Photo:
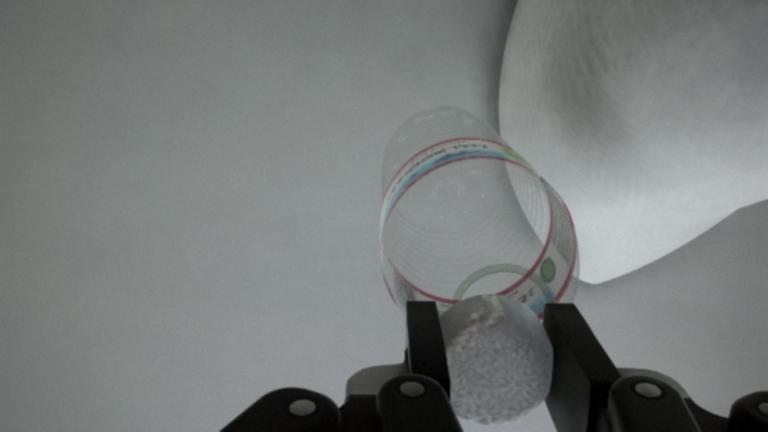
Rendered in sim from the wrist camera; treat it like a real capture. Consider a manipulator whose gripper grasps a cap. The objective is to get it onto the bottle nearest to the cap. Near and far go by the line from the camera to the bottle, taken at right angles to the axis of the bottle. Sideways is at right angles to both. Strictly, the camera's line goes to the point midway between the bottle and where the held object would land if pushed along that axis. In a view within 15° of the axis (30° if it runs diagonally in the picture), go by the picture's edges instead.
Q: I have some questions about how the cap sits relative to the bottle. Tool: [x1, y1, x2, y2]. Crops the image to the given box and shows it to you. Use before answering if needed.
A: [350, 192, 590, 432]
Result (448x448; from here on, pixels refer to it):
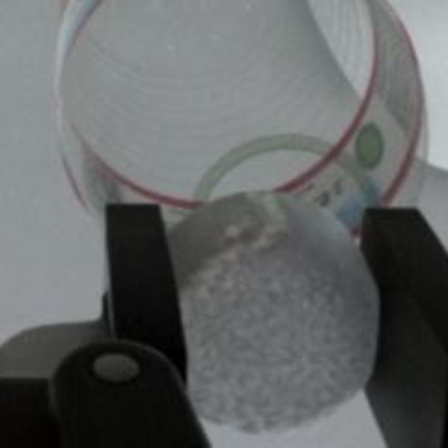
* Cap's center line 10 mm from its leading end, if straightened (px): [267, 332]

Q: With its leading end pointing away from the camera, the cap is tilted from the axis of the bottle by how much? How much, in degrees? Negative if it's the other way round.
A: 1
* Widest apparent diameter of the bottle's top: 169 px
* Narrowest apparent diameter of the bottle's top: 150 px

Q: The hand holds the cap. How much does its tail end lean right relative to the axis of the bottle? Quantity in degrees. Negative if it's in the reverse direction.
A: 1
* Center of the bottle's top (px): [297, 260]
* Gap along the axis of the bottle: 10.3 mm

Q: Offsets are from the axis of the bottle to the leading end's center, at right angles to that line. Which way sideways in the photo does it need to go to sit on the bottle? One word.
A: right

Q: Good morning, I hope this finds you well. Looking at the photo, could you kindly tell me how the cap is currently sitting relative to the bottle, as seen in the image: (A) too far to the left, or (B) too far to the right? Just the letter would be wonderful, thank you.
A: A
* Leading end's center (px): [255, 293]
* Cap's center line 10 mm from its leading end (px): [268, 331]

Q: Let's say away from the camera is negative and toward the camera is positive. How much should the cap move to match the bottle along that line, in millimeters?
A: -2.9 mm

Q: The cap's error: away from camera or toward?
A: Toward the camera.
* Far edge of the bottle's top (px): [322, 331]
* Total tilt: 1 degree
